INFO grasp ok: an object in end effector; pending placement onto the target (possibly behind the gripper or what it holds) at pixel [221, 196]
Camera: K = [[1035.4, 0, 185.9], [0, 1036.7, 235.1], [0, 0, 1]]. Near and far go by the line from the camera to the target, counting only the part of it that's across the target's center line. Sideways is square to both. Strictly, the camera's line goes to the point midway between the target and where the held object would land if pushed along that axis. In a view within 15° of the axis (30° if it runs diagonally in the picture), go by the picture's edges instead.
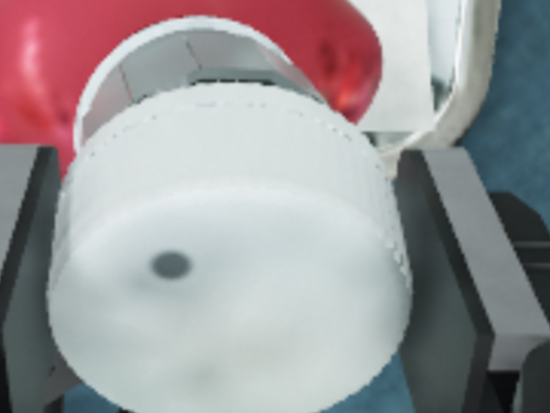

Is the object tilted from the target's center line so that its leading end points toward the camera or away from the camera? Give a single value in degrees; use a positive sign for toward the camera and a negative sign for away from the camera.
+11
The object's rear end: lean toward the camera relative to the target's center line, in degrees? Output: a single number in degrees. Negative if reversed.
-11
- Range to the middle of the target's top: 13.3 cm
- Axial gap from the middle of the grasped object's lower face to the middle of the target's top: 6.0 mm
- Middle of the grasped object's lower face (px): [225, 217]
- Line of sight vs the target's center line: 29°
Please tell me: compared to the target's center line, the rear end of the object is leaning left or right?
Left
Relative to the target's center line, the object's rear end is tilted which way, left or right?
Left
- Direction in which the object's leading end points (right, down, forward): [0.00, -0.68, 0.73]
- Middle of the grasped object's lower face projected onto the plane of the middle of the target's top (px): [216, 196]
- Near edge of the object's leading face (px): [162, 89]
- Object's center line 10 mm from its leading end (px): [227, 275]
